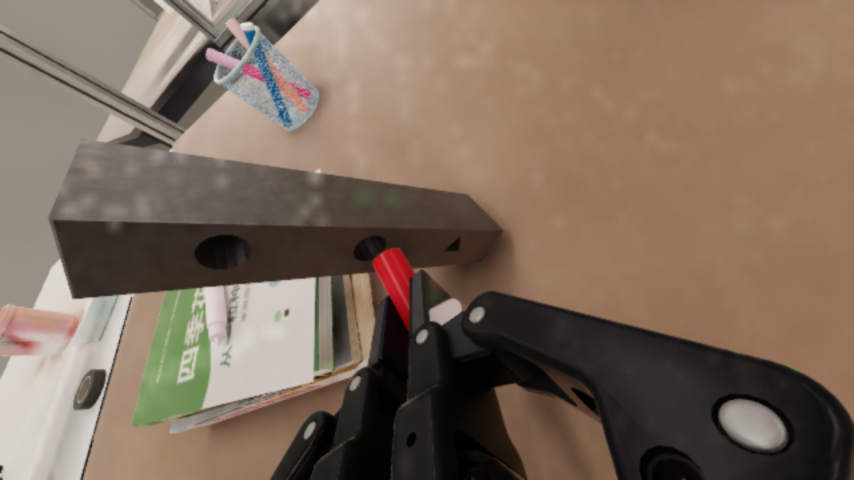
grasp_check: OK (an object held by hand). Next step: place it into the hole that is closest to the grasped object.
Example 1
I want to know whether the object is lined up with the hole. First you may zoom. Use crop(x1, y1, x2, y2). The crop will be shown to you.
crop(310, 170, 450, 310)
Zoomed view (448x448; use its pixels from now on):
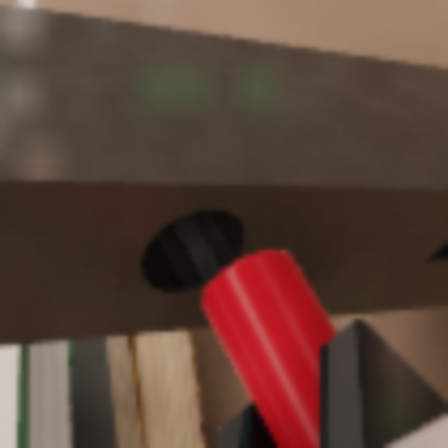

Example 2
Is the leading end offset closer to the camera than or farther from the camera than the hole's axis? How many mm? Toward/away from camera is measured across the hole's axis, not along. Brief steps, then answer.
Leading end at (245, 277), hole at (194, 251)
Gap along the axis ≈ 11.7 mm
Pushed straight in, it lands at (214, 224)
Its miss has a component of 13.4 px closer to the camera
Scale that way ≈ 4.16 px/mm
Offset = 13.4 / 4.16 = 3.2 mm
Answer: Closer, 3.2 mm

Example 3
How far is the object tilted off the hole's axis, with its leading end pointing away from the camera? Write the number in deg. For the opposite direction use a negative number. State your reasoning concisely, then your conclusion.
Leading end at (245, 277)
20 mm back along its center line: (309, 391)
If it were straight, that would be at (306, 380)
The difference has a component of 14.2 px farther from the camera
At about 3.59 px/mm, that's 14.2 / 3.59 = 4.0 mm
Its back end leans asin(4.0 / 20) = 12° that way, so its leading end points closer to the camera
Answer: -12

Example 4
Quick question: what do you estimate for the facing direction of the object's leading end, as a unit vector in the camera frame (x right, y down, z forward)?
[-0.50, -0.77, 0.40]
